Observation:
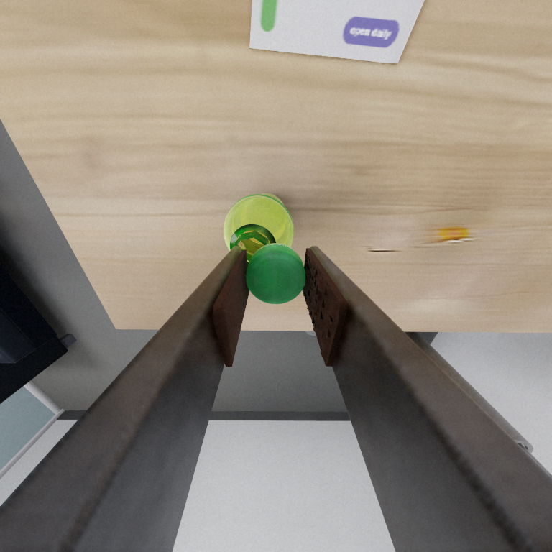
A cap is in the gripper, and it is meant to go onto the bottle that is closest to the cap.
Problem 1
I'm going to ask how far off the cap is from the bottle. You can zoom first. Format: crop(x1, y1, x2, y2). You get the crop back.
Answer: crop(200, 160, 360, 320)
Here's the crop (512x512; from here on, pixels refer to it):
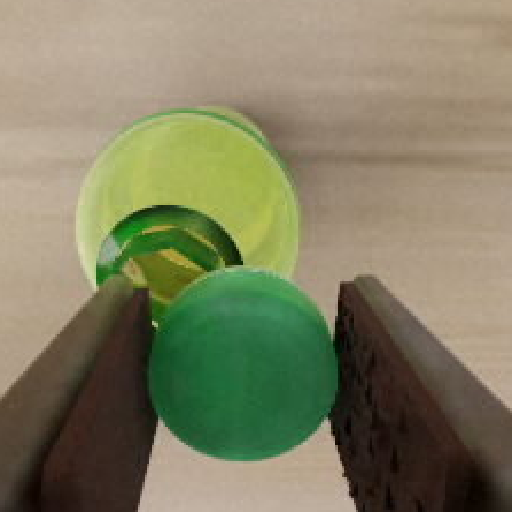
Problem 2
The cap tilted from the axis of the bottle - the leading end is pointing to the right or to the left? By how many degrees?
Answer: 0.1° left
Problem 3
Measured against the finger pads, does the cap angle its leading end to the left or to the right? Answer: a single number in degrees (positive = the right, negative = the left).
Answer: 0.6
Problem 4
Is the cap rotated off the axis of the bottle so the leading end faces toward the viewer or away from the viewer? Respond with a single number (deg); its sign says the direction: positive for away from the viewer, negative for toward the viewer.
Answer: 0.9
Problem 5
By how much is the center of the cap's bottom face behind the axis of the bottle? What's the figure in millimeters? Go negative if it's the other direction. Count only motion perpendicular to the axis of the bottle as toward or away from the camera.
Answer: 0.5
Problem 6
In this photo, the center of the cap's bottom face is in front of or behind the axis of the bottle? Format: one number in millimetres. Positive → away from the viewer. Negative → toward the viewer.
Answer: 0.5
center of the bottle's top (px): (163, 303)
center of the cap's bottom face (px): (242, 346)
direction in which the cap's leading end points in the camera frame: [-0.01, -0.44, 0.90]
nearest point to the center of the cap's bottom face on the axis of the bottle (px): (154, 327)
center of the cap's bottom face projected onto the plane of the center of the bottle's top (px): (242, 321)
